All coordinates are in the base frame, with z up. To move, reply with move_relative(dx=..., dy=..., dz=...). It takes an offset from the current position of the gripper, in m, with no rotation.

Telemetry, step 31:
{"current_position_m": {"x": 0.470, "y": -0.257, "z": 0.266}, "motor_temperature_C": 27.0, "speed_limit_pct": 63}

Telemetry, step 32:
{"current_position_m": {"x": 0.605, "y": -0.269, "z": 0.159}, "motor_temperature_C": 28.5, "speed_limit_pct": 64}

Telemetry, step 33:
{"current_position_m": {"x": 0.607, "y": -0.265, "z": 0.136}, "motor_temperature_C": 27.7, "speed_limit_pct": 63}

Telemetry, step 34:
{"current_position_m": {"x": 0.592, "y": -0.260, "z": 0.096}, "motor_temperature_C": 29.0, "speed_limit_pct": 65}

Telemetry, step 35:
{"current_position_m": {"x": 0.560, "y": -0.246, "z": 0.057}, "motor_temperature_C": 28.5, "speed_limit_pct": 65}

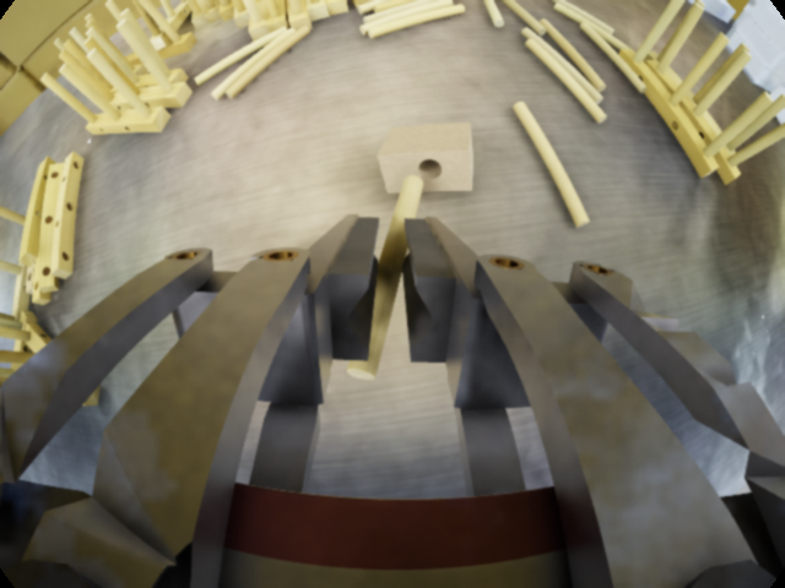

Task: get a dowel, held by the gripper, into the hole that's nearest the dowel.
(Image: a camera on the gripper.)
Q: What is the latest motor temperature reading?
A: 28.5 C

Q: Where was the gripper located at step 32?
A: {"x": 0.605, "y": -0.269, "z": 0.159}

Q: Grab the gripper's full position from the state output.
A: {"x": 0.560, "y": -0.246, "z": 0.057}

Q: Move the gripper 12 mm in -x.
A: move_relative(dx=-0.012, dy=0.000, dz=0.000)
